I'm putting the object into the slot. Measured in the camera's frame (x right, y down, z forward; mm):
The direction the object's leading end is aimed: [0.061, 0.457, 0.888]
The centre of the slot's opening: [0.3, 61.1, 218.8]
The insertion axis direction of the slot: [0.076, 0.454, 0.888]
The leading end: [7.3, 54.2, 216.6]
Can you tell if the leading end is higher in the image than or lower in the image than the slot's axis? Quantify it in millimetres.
5 mm higher

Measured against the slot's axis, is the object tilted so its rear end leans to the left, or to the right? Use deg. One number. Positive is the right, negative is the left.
1

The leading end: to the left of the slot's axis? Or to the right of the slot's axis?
right
